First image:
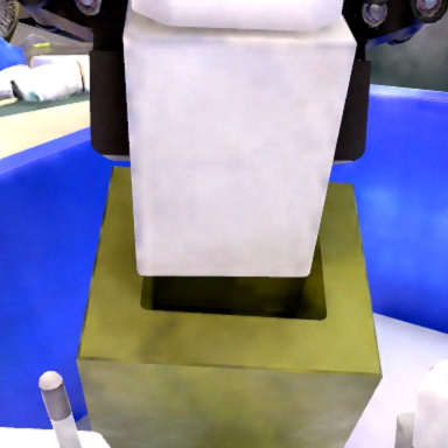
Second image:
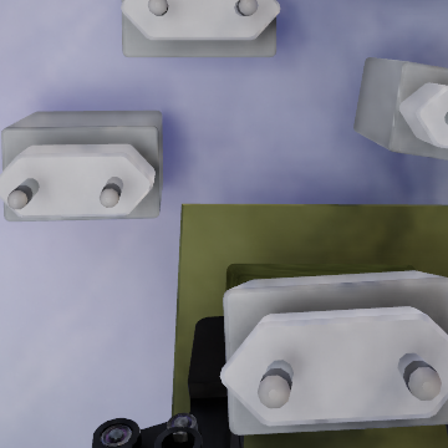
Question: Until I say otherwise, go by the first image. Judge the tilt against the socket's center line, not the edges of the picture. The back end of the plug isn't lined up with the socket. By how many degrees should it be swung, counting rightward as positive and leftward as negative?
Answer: +2°
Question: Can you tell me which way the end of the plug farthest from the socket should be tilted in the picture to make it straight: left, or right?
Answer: Right
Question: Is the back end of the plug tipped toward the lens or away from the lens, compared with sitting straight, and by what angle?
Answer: Away from the lens, 9°
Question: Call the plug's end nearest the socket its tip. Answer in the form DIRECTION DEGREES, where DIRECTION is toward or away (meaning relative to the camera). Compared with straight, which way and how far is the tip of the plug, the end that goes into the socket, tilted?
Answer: toward 9
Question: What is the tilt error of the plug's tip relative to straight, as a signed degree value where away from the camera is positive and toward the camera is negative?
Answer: -9°
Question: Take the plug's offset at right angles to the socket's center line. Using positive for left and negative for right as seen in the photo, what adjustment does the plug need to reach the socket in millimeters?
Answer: -3.6 mm
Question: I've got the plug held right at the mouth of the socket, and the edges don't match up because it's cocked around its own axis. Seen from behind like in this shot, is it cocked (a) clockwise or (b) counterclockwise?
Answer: b
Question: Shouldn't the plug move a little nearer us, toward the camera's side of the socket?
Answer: Yes
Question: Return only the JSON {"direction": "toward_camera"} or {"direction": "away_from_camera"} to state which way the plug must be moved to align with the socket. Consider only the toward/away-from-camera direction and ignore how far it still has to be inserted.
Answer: {"direction": "toward_camera"}
